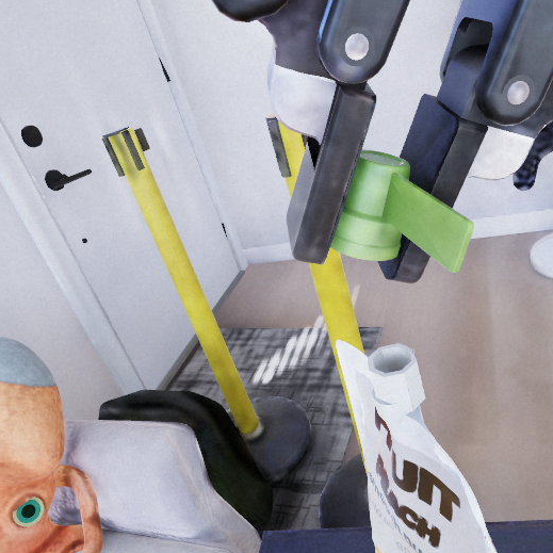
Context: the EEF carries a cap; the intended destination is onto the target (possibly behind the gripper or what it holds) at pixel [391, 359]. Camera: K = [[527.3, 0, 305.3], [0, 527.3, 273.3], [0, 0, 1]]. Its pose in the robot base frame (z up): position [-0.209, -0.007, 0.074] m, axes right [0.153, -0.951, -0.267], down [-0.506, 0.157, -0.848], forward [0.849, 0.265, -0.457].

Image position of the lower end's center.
x=359, y=244
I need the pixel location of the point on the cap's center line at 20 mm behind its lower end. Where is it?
x=380, y=156
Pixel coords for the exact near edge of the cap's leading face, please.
x=364, y=260
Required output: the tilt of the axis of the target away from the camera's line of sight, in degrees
52 degrees
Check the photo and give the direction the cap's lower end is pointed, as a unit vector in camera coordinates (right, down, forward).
[-0.17, 0.89, 0.42]
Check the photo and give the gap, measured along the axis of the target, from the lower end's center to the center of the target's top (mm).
30 mm
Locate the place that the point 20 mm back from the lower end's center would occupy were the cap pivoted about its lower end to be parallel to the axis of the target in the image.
x=338, y=160
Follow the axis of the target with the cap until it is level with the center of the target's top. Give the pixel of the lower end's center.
x=386, y=349
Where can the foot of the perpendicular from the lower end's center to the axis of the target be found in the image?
x=364, y=251
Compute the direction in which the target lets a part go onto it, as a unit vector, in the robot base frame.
[0.00, 0.00, -1.00]
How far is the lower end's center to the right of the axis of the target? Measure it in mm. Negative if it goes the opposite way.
-1
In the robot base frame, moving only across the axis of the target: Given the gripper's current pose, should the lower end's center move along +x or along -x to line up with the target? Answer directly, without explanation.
-x
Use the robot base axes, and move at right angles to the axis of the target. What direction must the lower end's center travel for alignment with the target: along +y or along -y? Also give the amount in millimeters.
-y, 1 mm
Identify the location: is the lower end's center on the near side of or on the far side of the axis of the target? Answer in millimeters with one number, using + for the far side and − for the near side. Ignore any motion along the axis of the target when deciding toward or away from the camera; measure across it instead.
+4
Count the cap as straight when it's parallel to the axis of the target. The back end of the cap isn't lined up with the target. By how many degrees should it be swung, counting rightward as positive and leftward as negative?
-25°
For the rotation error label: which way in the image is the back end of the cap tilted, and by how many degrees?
Right, 25°
